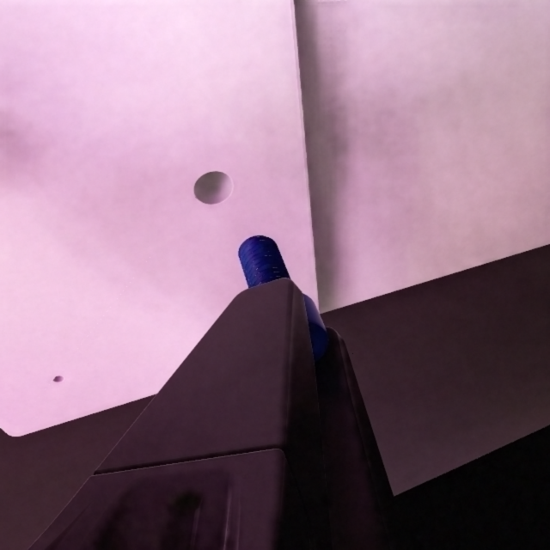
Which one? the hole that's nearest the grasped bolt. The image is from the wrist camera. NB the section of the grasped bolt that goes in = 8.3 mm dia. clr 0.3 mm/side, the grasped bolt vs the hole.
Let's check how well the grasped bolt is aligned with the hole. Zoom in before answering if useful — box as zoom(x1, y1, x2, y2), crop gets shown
zoom(110, 140, 320, 350)
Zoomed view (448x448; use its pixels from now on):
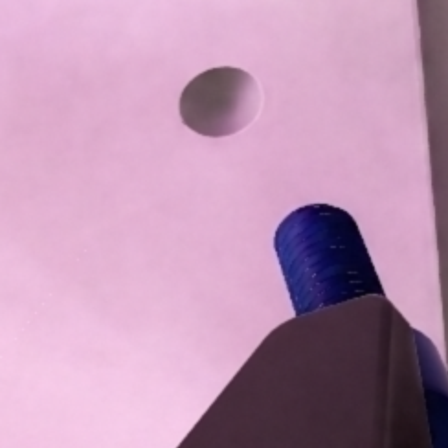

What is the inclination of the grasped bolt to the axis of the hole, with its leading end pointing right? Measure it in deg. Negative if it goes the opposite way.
1

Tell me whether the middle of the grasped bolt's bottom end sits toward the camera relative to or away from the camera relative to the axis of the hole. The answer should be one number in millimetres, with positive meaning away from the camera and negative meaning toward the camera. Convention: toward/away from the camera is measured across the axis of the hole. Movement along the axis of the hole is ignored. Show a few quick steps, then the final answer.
Leading end at (315, 235), hole at (221, 103)
Gap along the axis ≈ 21.8 mm
Pushed straight in, it lands at (265, 105)
Its miss has a component of 16.6 px away from the camera
Scale that way ≈ 7.37 px/mm
Offset = 16.6 / 7.37 = 2.3 mm
Answer: 2.3

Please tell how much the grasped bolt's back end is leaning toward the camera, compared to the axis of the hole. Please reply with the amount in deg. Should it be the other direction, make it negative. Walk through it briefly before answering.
If it were straight, the grasped bolt would be seen about 45° from end-on
It's seen about 38° from end-on
Its back end leans 45 - 38 = 7° toward the camera, so its leading end points away from the camera
Answer: 7

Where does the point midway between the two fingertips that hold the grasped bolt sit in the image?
(371, 364)

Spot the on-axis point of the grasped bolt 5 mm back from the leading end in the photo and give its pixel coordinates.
(326, 266)

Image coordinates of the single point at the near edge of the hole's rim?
(209, 70)

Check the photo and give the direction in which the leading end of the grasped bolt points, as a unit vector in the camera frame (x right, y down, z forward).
[-0.23, -0.61, 0.76]

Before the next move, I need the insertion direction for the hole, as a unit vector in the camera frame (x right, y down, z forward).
[-0.28, -0.69, 0.67]

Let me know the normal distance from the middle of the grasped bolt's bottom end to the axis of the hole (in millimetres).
4.9
